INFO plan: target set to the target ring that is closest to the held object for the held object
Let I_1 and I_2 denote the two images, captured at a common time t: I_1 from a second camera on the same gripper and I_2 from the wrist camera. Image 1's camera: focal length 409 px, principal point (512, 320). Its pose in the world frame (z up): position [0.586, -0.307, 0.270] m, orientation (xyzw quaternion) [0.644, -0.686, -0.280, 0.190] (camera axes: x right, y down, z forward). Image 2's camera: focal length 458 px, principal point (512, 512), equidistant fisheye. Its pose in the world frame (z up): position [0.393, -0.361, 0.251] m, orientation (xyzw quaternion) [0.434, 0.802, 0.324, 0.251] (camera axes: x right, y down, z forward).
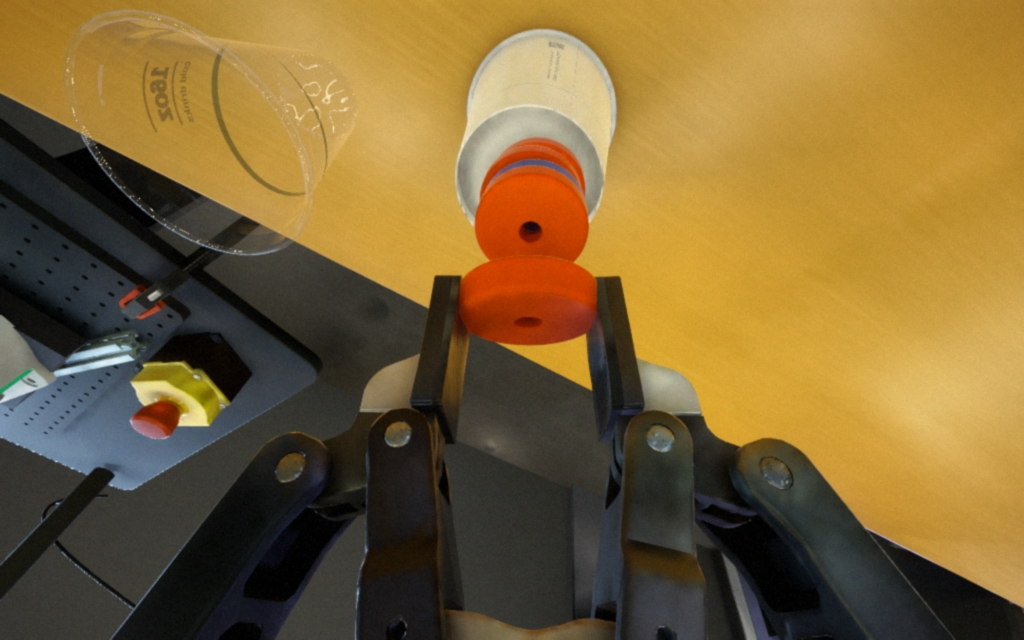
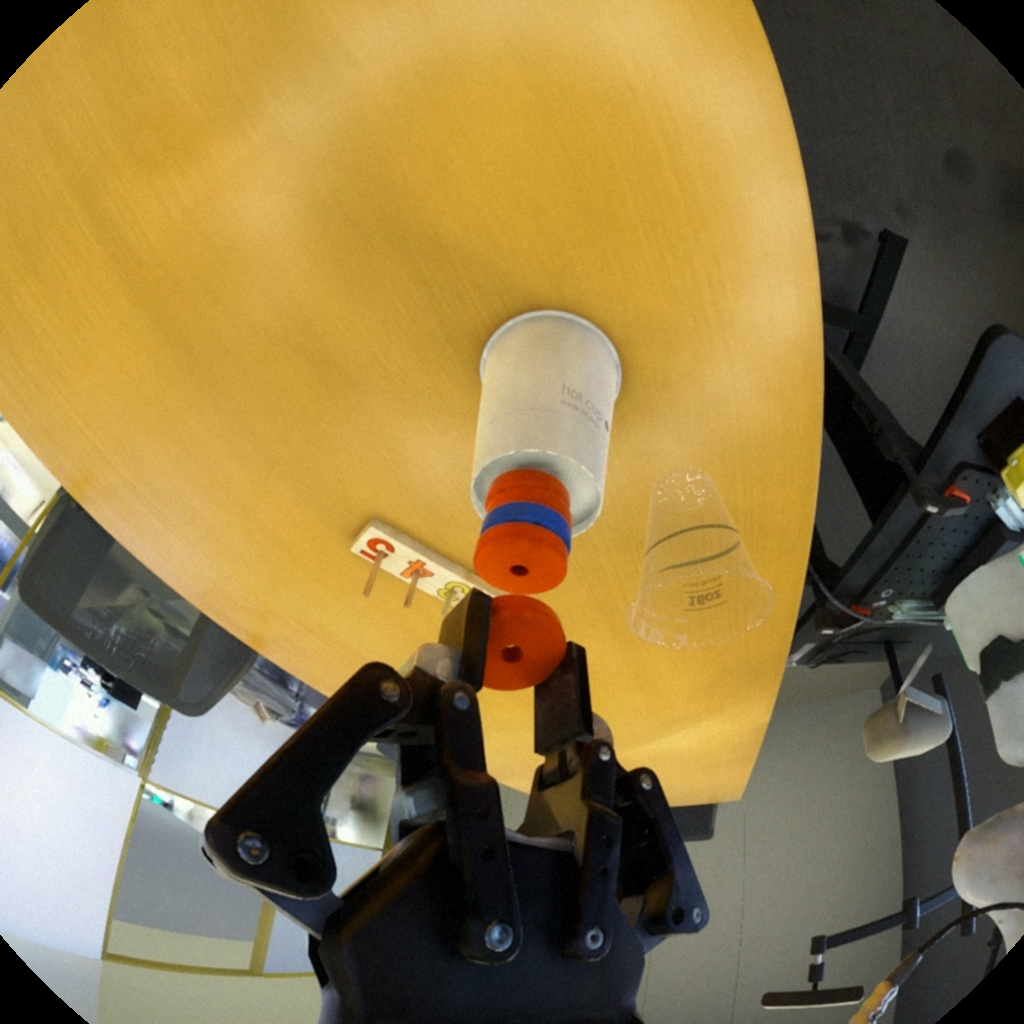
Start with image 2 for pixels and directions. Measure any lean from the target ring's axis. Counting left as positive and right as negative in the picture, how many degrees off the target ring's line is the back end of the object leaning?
-11°

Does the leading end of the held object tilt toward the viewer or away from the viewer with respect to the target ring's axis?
Away

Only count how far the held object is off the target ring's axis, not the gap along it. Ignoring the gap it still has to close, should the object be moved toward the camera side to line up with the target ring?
No

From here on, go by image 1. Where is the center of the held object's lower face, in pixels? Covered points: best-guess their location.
(528, 289)

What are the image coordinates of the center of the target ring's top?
(530, 232)

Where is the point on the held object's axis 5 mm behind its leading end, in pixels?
(528, 306)

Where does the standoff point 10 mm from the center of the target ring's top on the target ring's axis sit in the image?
(528, 247)

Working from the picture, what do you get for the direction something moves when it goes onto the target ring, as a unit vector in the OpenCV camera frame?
[0.10, -0.63, 0.77]

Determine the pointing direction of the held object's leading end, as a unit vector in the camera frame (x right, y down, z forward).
[0.02, -0.92, 0.40]

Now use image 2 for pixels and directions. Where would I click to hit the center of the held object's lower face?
(509, 636)

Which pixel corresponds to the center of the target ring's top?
(519, 571)

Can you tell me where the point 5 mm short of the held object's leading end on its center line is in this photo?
(510, 645)

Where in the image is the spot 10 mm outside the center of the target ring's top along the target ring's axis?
(516, 592)

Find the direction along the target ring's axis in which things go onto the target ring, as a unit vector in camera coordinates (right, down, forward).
[0.12, -0.74, 0.66]

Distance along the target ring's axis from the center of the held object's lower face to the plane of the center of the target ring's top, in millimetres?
29.8 mm

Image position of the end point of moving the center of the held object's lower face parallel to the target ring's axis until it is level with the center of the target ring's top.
(519, 567)

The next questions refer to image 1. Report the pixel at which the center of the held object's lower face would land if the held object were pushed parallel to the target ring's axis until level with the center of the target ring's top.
(534, 237)
